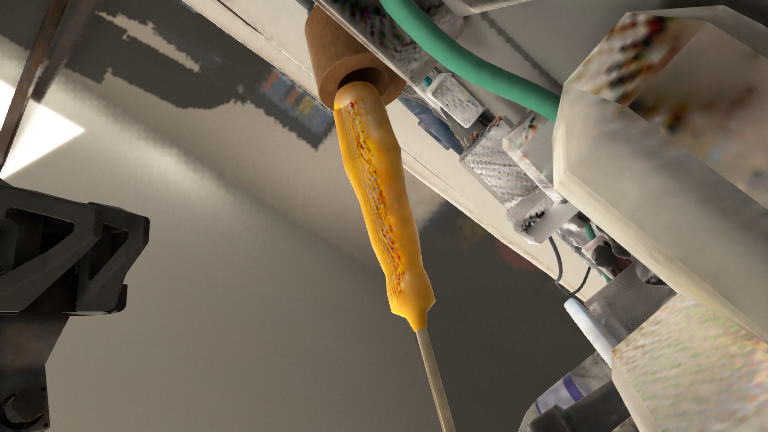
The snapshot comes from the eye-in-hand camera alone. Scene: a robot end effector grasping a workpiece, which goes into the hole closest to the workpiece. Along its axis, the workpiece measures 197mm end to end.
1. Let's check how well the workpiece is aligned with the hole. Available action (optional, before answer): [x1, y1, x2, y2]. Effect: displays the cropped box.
[240, 50, 450, 260]
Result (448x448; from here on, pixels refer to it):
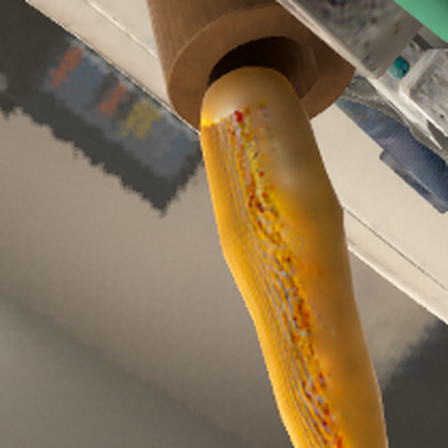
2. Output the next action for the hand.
Swing the workpiece's tail end 4° farther from the camera, pivoting on its leading end. Shift the workpiece 4.3 mm right. Then push it straight in.
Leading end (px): (244, 89)
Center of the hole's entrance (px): (264, 78)
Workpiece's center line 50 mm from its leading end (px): (302, 308)
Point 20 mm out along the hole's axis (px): (288, 162)
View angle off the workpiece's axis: 48°
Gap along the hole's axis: 1.6 mm
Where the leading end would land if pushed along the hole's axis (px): (242, 82)
